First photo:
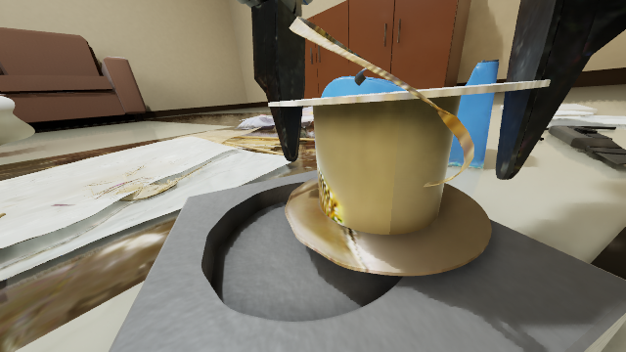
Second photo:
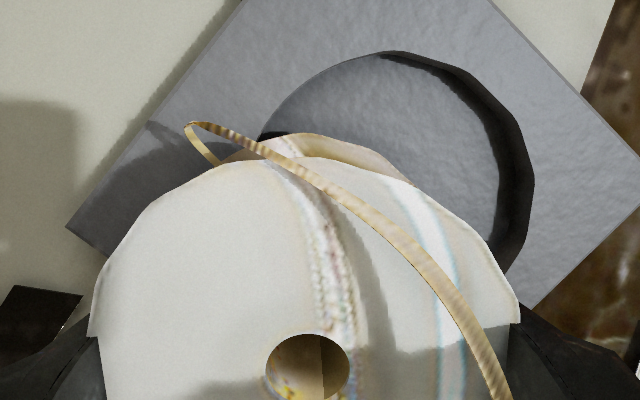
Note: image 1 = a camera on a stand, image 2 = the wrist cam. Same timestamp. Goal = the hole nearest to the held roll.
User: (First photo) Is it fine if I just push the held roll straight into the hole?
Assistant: No. Shift the held roll 28 mm left and 9 mm towards the camera. Then slide it straight in.
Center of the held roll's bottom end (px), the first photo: [372, 200]
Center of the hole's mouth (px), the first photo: [307, 219]
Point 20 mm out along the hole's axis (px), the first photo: [302, 174]
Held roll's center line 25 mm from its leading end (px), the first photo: [375, 143]
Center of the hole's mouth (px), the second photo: [390, 205]
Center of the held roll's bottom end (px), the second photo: [307, 274]
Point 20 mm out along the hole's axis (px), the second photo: [407, 227]
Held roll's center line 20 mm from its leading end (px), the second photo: [308, 309]
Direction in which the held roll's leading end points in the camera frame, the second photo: [-0.04, -0.23, 0.97]
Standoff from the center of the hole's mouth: 3 mm
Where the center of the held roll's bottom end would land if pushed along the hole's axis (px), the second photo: [307, 269]
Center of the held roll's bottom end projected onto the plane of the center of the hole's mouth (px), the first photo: [372, 207]
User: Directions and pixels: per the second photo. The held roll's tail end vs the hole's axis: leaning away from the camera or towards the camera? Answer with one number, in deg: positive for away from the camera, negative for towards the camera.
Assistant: 0
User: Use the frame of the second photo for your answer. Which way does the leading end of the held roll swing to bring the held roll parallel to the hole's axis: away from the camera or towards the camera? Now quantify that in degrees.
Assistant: 0°
